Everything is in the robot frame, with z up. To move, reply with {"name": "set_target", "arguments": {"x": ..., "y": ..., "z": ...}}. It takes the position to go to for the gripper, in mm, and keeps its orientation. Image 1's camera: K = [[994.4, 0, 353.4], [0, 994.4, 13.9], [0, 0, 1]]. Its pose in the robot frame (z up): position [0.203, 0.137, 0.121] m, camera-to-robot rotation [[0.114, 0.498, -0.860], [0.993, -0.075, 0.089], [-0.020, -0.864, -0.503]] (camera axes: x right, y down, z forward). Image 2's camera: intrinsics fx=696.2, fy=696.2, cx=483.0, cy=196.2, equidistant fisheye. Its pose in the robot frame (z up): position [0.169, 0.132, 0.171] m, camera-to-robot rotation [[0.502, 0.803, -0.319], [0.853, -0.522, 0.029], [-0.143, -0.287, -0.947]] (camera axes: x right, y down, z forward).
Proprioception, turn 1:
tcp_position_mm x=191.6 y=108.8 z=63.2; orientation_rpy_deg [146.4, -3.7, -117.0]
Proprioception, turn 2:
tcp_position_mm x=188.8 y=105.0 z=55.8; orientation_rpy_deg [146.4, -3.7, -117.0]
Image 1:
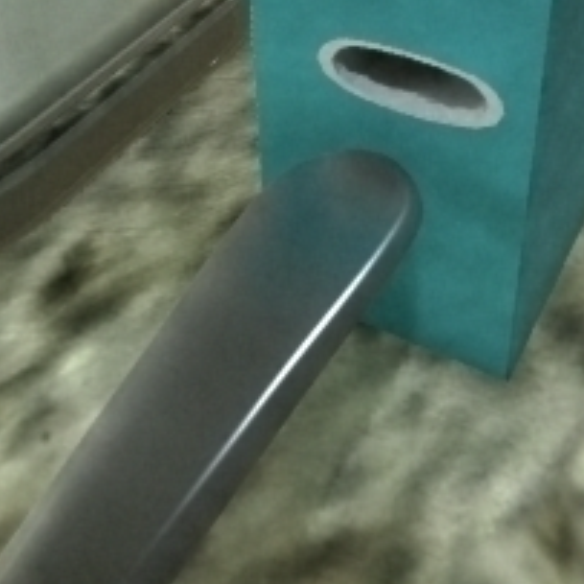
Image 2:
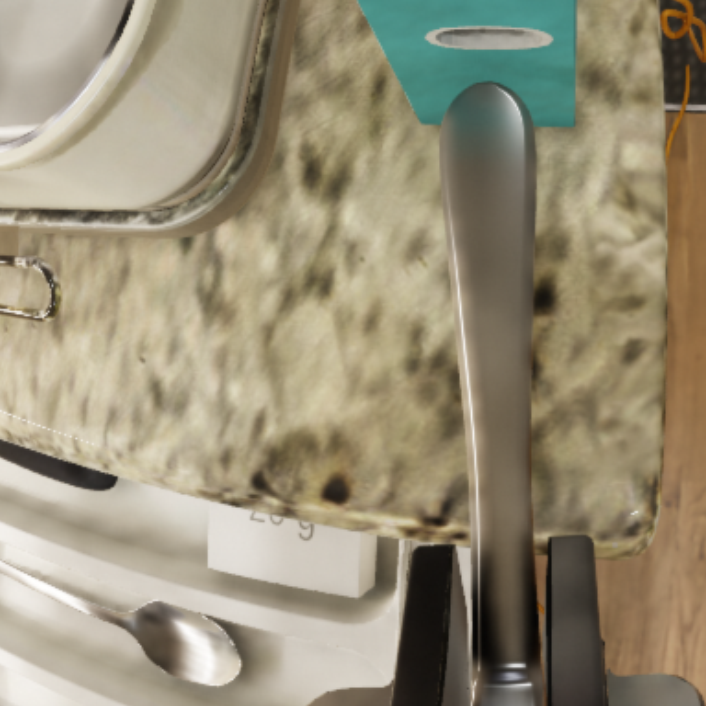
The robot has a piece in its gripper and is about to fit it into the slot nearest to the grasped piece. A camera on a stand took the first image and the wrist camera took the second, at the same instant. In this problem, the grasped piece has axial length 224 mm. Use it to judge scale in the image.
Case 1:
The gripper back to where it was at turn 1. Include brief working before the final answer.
Now at x=188.8 y=105.0 z=55.8
Move by x=2.8 y=3.8 z=7.4
x: 188.8 + 2.8 = 191.6
y: 105.0 + 3.8 = 108.8
z: 55.8 + 7.4 = 63.2
Answer: {"name": "set_target", "arguments": {"x": 191.6, "y": 108.8, "z": 63.2}}
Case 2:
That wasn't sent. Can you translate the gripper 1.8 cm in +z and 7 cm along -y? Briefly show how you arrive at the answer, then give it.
Now at x=188.8 y=105.0 z=55.8
Move by x=0.0 y=-70.0 z=18.0
x: 188.8 + 0.0 = 188.8
y: 105.0 - 70.0 = 35.0
z: 55.8 + 18.0 = 73.8
Answer: {"name": "set_target", "arguments": {"x": 188.8, "y": 35.0, "z": 73.8}}
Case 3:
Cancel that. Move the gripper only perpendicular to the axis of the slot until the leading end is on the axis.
{"name": "set_target", "arguments": {"x": 189.7, "y": 106.3, "z": 64.4}}
